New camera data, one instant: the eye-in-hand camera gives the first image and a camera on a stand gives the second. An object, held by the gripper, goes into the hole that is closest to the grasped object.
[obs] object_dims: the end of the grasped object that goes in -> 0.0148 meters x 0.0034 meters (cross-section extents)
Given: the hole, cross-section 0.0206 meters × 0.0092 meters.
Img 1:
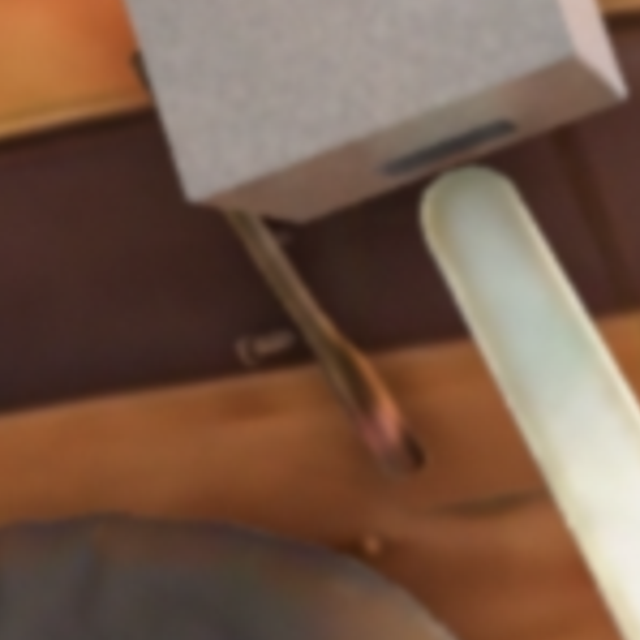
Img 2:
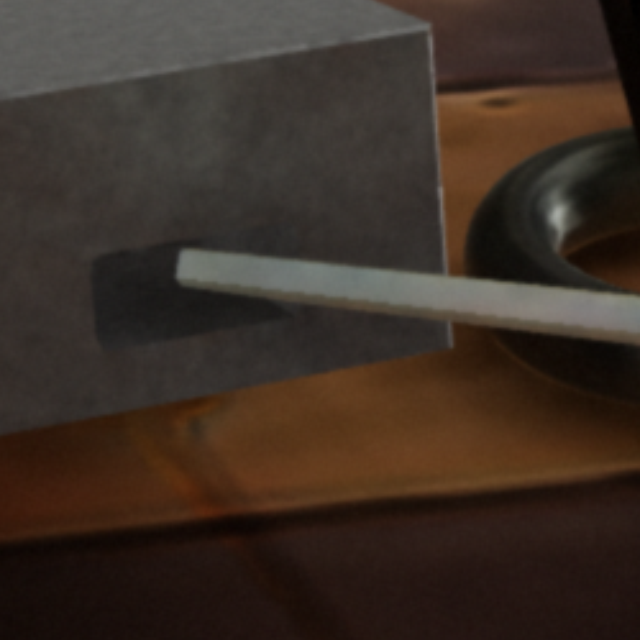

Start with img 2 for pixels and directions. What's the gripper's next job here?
Swing the object's tail end 11° left and 8° toward the bottom of the picture, pivoting on its leading end. Roll it 19° counterclockwise, as seen from its tail end. Move the object 2 mm toward the bottom of the picture. Then guide it straight in.
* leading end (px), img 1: (449, 175)
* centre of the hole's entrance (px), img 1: (446, 149)
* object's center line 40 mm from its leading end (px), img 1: (583, 423)
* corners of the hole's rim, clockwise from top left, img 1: (368, 169), (503, 118), (522, 128), (393, 177)
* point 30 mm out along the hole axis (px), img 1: (511, 349)
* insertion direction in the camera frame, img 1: [-0.31, -0.95, 0.04]
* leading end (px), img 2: (212, 271)
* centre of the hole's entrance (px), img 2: (197, 286)
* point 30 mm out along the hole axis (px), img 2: (322, 365)
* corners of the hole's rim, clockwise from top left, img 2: (88, 257), (296, 219), (304, 314), (97, 353)
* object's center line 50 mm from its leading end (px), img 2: (542, 309)
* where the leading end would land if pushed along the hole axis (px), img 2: (195, 261)
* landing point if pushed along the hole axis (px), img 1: (440, 146)

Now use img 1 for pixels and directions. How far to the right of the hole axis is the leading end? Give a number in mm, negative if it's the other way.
-1

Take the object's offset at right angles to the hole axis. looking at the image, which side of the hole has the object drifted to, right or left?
left
